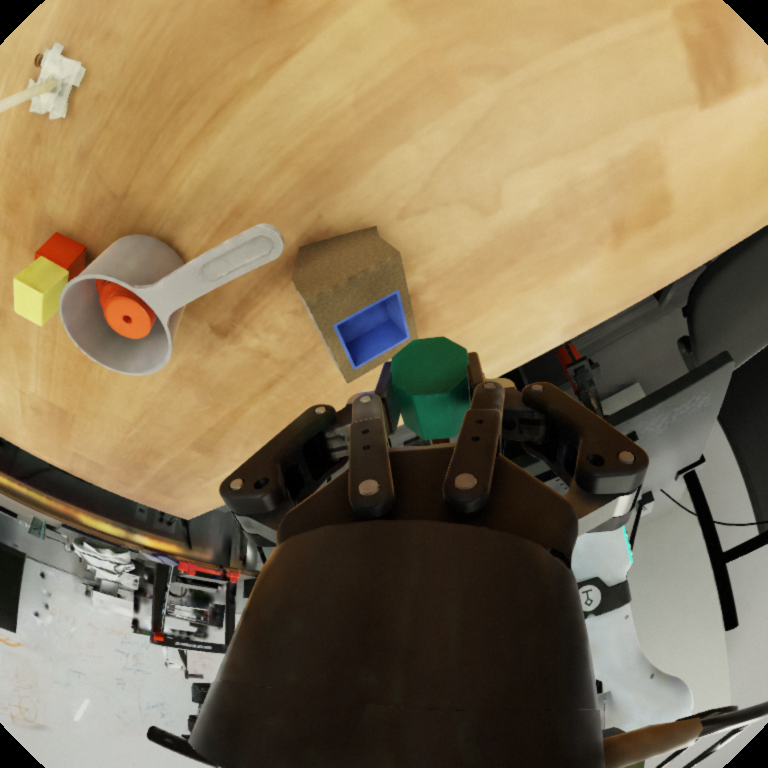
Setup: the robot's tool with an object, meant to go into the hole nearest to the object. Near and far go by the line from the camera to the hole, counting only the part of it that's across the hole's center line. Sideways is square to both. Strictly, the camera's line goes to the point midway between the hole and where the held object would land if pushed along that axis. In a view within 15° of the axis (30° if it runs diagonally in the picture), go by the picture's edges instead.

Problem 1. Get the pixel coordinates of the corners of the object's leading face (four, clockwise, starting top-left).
(389, 358), (415, 337), (425, 384), (403, 403)
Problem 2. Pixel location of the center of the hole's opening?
(374, 332)
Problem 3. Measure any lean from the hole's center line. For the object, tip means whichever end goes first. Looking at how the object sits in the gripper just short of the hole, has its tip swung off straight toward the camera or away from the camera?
Its tip has swung 2° away from the camera.
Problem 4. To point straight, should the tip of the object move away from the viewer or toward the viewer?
toward
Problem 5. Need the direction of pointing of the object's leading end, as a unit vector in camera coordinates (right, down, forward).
[-0.64, -0.47, 0.61]
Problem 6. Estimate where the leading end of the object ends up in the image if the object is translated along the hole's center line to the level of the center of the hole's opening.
(376, 332)
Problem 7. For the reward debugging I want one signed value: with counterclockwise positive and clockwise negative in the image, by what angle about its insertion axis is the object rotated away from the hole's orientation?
-3°
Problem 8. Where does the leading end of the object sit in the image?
(408, 372)
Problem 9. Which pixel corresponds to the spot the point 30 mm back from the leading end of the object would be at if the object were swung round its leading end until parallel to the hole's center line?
(440, 411)
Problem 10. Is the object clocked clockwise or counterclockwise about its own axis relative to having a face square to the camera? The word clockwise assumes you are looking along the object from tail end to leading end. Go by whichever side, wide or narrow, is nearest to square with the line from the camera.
Clockwise
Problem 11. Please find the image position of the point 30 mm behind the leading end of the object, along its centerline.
(450, 399)
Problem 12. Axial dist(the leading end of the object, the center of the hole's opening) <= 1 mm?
No
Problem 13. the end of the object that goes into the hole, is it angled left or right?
left
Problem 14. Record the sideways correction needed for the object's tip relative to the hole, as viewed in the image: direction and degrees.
Right, 15°
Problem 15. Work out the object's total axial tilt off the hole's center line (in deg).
15°
